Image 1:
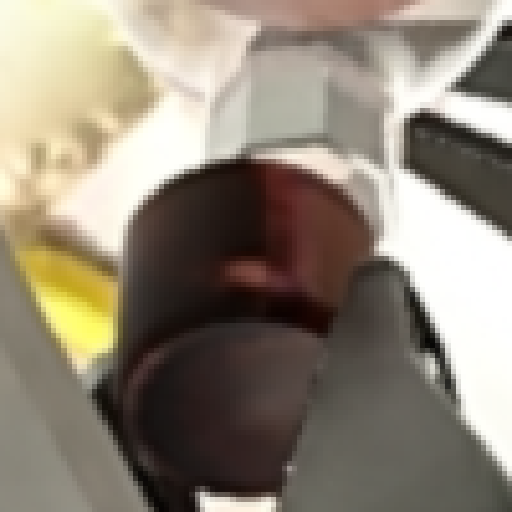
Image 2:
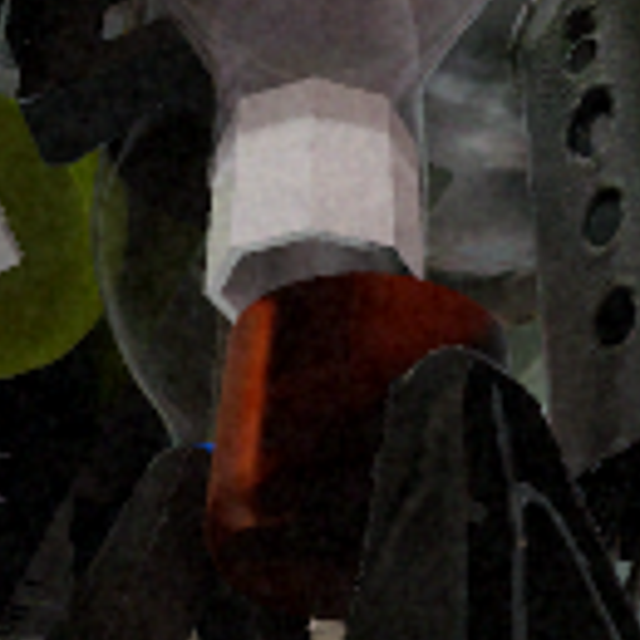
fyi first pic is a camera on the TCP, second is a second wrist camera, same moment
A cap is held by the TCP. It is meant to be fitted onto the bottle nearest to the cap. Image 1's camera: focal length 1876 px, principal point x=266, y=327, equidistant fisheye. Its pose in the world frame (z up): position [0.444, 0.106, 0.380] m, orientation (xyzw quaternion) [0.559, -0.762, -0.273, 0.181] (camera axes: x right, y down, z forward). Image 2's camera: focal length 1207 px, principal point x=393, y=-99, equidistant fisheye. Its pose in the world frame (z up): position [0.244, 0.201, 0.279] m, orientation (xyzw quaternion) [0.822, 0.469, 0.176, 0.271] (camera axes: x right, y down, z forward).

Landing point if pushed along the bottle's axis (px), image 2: x=366, y=288
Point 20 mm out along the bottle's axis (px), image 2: x=314, y=467
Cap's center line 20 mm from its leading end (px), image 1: x=247, y=389
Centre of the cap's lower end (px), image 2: x=368, y=358
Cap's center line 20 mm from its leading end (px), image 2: x=362, y=539
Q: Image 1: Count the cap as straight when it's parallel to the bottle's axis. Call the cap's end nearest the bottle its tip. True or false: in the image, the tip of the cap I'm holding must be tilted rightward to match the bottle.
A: True
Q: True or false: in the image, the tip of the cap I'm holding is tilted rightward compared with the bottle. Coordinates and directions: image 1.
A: False
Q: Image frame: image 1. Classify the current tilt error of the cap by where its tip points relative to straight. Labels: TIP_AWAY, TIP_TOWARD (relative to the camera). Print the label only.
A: TIP_TOWARD
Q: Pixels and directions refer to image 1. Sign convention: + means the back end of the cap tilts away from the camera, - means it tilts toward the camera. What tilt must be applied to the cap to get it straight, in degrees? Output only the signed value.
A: -4
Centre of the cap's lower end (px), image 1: x=248, y=259
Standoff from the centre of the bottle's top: 8.4 mm
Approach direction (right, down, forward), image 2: [-0.03, -0.61, 0.79]
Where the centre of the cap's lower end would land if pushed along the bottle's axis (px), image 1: x=251, y=214
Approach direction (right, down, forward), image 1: [0.03, -0.62, 0.79]
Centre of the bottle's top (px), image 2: x=315, y=293
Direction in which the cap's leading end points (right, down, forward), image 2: [0.01, -0.56, 0.83]
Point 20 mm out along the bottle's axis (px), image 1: x=296, y=329
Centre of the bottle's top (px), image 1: x=299, y=217
